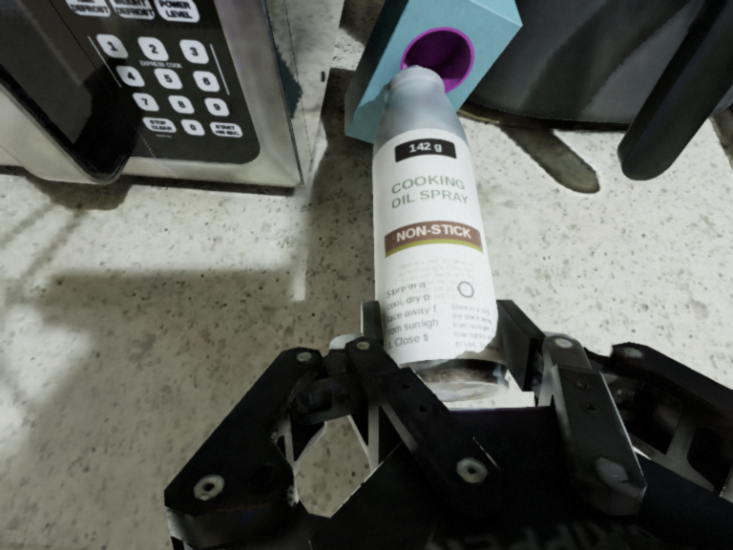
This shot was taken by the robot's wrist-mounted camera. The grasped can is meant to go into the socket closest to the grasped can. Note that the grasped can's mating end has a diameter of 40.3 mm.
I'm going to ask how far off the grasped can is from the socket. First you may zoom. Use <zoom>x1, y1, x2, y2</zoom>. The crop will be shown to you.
<zoom>230, 0, 550, 320</zoom>
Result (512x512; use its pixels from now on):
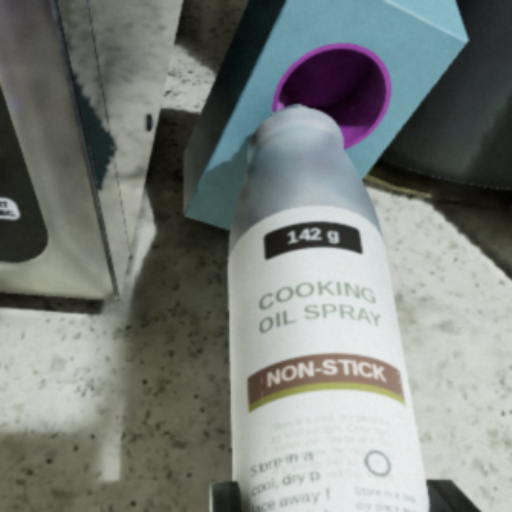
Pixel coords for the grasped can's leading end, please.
[293, 133]
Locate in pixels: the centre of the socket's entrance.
[331, 103]
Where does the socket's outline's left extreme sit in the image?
[278, 115]
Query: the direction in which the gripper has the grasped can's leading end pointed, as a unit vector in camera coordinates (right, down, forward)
[-0.01, -0.90, 0.44]
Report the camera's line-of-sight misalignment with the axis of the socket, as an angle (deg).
36
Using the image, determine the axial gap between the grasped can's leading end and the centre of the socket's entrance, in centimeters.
0.81
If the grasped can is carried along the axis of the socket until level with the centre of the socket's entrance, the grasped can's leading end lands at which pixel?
[291, 119]
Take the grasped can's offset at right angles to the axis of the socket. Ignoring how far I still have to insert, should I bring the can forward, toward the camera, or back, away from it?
I should bring it forward.
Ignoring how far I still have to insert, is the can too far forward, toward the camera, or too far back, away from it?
It's too far back.
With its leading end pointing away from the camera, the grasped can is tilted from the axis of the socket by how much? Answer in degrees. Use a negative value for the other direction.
0
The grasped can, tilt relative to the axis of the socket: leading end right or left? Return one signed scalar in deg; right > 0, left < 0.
0
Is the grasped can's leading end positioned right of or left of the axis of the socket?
left
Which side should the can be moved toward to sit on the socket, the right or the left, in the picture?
right
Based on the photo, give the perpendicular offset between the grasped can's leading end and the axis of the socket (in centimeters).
1.59
